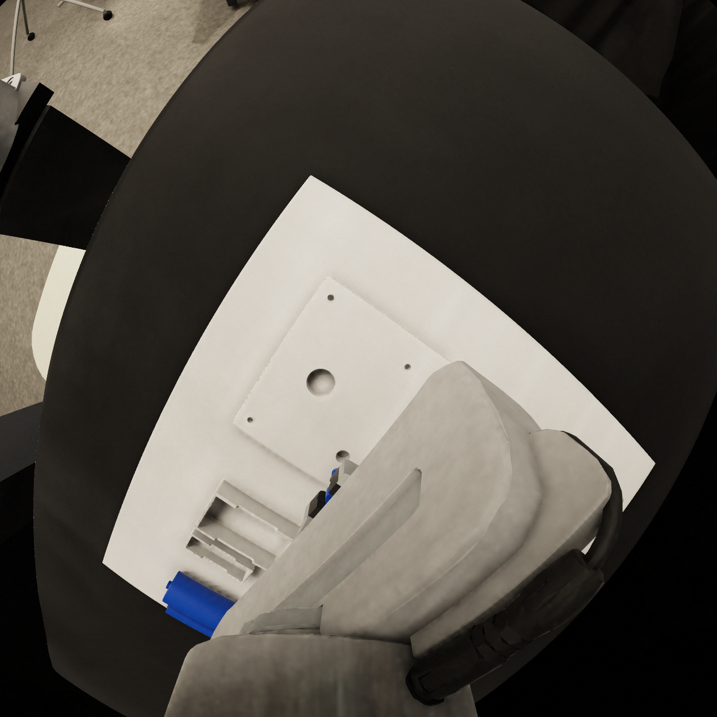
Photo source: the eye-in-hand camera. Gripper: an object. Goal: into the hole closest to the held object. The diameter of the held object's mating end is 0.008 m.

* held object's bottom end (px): (338, 473)
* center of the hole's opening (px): (342, 457)
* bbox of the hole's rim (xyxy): [335, 450, 349, 463]
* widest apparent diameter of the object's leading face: 13 px
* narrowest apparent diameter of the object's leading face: 11 px
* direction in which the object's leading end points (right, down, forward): [-0.02, -0.26, 0.97]
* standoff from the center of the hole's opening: 9.3 mm
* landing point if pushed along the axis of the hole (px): (338, 467)
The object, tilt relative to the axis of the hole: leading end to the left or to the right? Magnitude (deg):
Hard to tell from this view: probably between 17 degrees left and 29 degrees right. A closer look or another angle would help.
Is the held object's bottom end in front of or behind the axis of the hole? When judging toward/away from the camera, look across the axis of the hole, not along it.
behind
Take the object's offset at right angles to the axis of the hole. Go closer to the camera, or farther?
Closer.
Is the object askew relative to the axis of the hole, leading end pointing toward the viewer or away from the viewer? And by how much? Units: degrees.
Unclear from this view: probably between 26 degrees toward and 21 degrees away. A closer look or another angle would help.
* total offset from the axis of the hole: 7.6 mm
